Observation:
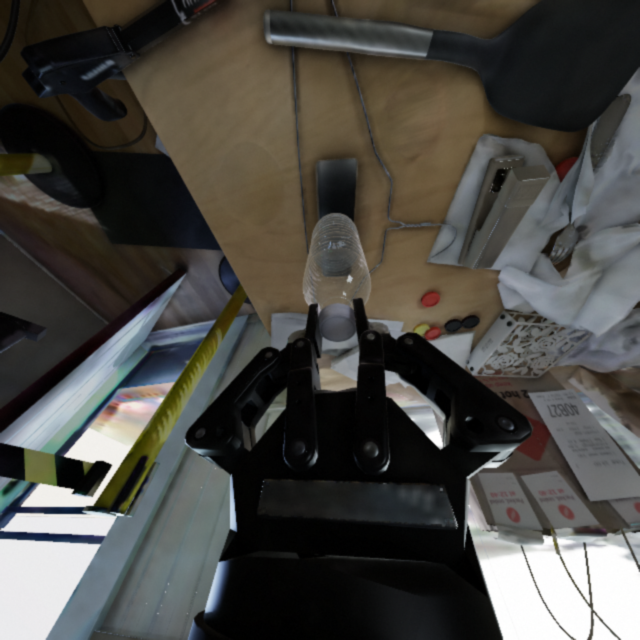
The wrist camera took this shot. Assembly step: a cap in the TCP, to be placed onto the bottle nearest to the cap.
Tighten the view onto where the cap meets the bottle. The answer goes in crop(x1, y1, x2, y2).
crop(290, 260, 390, 360)
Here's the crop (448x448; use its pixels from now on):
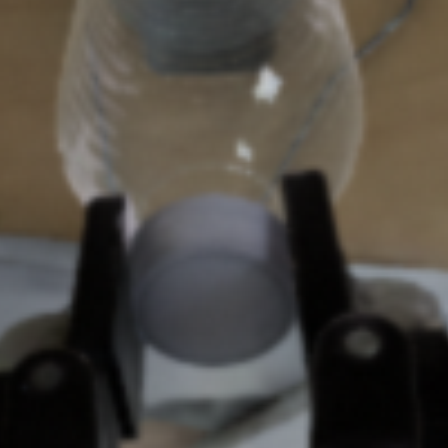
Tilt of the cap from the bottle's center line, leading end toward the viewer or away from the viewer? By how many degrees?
1° toward
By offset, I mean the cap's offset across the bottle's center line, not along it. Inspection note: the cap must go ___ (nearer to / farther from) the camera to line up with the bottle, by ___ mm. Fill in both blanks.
Farther from, 2 mm
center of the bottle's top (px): (210, 232)
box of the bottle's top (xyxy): [133, 167, 290, 292]
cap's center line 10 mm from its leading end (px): (212, 303)
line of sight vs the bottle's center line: 37°
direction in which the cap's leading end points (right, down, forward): [0.05, -0.65, 0.76]
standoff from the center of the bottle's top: 10 mm
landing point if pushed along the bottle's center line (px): (210, 225)
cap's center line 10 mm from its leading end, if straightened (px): (212, 302)
